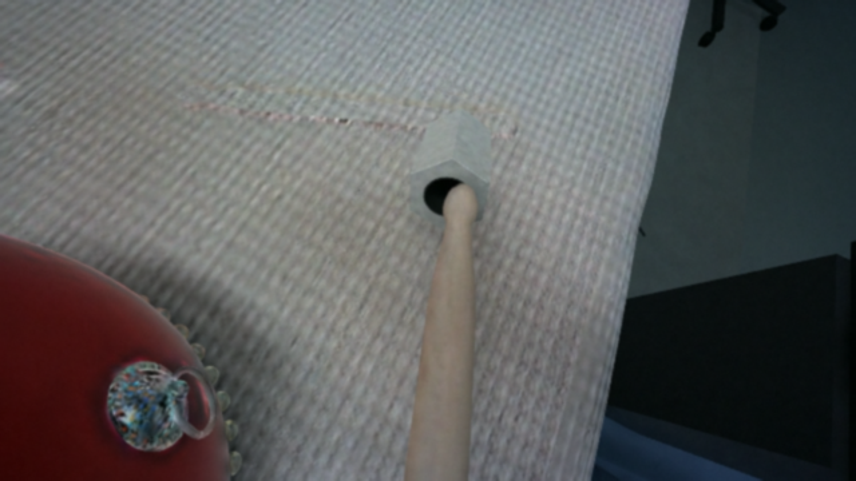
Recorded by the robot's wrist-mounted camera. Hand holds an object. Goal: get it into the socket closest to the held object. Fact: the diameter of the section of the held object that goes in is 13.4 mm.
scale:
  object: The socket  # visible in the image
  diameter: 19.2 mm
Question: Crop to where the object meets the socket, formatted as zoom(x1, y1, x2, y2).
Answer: zoom(400, 110, 610, 320)
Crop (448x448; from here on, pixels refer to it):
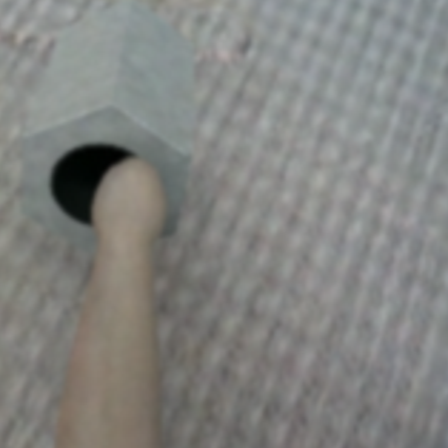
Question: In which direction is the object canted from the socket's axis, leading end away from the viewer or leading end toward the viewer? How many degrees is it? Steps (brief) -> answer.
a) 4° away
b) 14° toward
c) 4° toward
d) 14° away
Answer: Leading end at (134,165)
30 mm back along its center line: (121,299)
If it were straight, that would be at (121,271)
The difference has a component of 32.5 px away from the viewer
At about 4.49 px/mm, that's 32.5 / 4.49 = 7.2 mm
Its back end leans asin(7.2 / 30) = 14° that way, so its leading end points toward the viewer
Answer: b
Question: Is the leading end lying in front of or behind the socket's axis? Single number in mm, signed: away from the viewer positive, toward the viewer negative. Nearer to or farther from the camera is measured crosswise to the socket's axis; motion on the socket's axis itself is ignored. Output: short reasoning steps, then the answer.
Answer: Leading end at (134,165), socket at (101,187)
Gap along the axis ≈ 0.5 mm
Pushed straight in, it lands at (134,163)
Its miss has a component of 28.6 px toward the viewer
Scale that way ≈ 4.31 px/mm
Offset = 28.6 / 4.31 = 6.6 mm
Answer: -6.6
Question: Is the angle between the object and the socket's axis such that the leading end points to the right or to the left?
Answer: left
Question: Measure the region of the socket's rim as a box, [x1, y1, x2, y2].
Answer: [53, 146, 151, 225]
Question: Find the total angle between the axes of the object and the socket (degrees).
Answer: 14°
